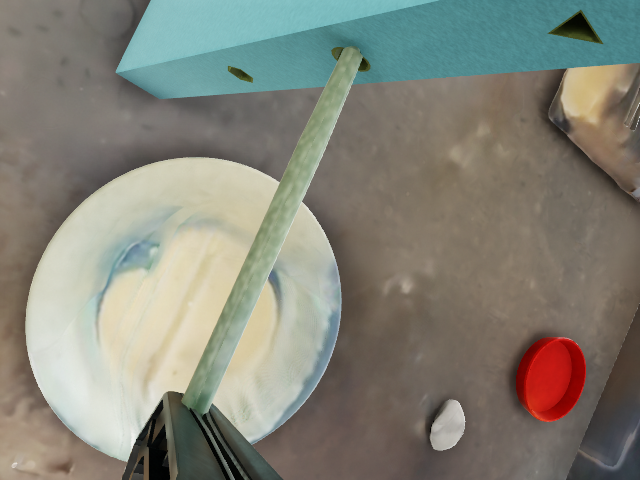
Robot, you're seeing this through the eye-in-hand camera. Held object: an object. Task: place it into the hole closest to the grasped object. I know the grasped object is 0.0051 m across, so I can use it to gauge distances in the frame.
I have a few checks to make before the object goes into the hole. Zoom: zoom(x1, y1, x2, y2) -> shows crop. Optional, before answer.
zoom(260, 10, 430, 180)
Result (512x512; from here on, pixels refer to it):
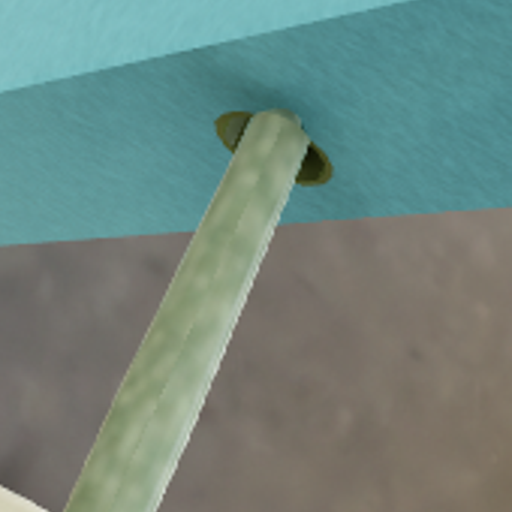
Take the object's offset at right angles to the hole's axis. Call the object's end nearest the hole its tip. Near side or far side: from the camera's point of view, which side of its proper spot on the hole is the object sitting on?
Near side
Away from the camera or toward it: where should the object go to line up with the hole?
Away from it
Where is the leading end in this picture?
(287, 116)
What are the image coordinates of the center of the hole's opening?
(273, 149)
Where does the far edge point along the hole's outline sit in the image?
(264, 170)
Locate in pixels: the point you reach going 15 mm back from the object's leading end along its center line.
(192, 328)
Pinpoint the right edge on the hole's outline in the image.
(324, 174)
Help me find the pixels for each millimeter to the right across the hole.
15.0
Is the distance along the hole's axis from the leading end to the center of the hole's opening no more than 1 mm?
yes
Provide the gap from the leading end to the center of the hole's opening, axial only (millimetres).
0.3
